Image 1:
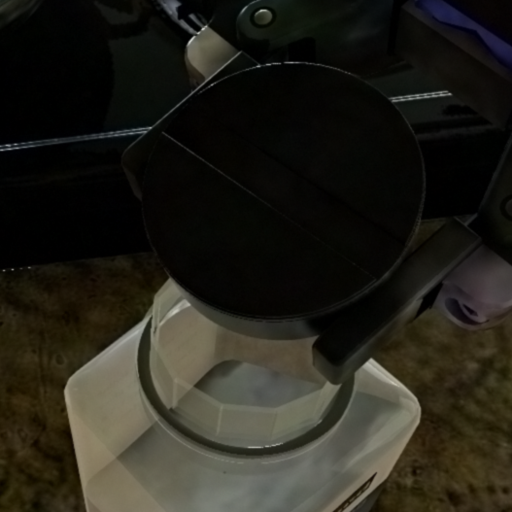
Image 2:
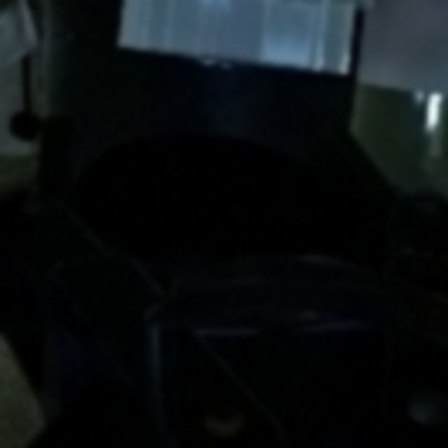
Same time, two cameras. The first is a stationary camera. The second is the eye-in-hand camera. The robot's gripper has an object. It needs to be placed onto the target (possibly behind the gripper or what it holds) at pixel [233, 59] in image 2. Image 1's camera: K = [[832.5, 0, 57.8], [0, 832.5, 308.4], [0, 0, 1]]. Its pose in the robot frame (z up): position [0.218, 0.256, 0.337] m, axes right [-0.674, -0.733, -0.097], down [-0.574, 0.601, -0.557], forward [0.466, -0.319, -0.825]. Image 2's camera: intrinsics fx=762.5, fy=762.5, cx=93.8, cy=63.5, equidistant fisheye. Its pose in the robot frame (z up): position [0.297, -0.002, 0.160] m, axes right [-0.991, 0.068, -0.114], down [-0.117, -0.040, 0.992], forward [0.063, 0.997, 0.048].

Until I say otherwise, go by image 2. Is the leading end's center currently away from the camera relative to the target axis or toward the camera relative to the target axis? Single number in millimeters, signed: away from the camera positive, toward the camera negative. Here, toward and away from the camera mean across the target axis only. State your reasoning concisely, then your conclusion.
Image 2: leading end at [207, 197], target at [233, 59]
Image 1: leading end at [282, 219], target at [250, 323]
Let g be the gap along the axis, d the offset away from image 2's camera, and s the offset to the right in image 2
s ≈ -1.7 mm
In image 2 it looks 28.2 mm out along the axis: 1.0 g - 0.02 d = 28.2
In image 1 it looks 23.9 mm out along the axis: 0.55 g - 0.75 d - 0.36 s = 23.9
Solving: g = 28.0 mm, d = -10.5 mm
Answer: -10.5

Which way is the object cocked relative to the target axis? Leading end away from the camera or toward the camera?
Toward

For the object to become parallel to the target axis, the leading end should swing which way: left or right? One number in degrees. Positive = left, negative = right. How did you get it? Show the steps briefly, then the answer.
Leading end at [207, 197]
10 mm back along its center line: [202, 236]
If it were straight, that would be at [200, 244]
The difference has a component of 0.8 px right
At about 4.83 px/mm, that's 0.8 / 4.83 = 0.2 mm
Its back end leans asin(0.2 / 10) = 1° that way, so its leading end points left
Answer: -1
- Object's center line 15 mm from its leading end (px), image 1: [277, 192]
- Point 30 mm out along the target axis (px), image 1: [263, 247]
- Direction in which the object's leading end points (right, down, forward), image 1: [0.32, 0.26, 0.91]
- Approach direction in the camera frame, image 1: [0.10, 0.56, 0.83]
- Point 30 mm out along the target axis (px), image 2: [215, 197]
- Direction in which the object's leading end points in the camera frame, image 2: [0.02, -0.91, -0.40]
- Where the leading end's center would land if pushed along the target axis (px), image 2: [225, 59]
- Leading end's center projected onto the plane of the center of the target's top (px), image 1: [268, 292]

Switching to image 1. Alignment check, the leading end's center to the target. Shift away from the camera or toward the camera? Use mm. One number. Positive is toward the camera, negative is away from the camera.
10.2
